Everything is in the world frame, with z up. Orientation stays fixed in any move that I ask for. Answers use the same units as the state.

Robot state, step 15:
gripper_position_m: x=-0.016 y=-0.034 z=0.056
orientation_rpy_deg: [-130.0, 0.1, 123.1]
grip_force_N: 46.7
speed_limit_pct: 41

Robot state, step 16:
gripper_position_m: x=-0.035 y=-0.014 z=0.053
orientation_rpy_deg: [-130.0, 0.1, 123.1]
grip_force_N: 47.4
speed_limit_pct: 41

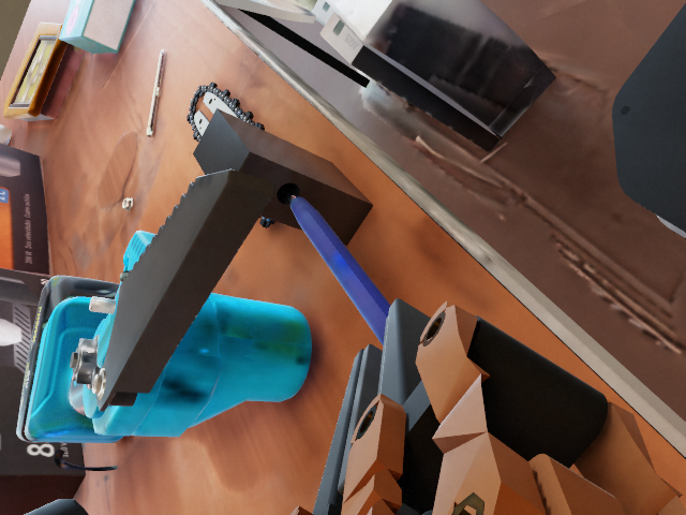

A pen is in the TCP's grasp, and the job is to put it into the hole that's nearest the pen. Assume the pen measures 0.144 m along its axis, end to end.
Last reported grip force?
47.4 N

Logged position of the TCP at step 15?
x=-0.016 y=-0.034 z=0.056
